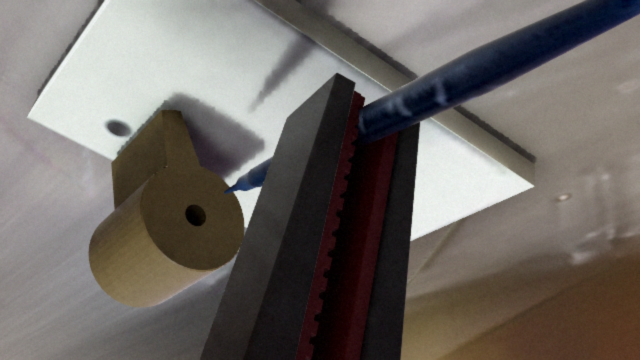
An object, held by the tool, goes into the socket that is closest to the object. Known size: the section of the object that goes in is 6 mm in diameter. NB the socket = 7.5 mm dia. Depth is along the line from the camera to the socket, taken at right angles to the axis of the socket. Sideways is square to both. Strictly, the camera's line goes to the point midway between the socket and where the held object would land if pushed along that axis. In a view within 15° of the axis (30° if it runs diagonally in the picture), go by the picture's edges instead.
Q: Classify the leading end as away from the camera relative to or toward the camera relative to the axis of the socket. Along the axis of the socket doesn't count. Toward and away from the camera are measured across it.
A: Away

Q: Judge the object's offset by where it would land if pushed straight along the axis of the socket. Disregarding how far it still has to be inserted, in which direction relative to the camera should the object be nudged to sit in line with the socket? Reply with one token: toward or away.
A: toward

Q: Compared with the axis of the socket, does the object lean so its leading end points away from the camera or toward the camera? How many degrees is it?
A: 17.2° away

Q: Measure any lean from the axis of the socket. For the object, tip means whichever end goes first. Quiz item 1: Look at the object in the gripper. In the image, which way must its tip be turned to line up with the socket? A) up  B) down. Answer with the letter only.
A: B
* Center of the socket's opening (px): (195, 215)
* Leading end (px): (225, 192)
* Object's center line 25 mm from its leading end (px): (254, 178)
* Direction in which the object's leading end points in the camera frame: [-0.46, 0.18, 0.87]
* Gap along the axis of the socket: 10.8 mm
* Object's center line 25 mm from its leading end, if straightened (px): (267, 160)
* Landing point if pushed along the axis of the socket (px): (209, 204)
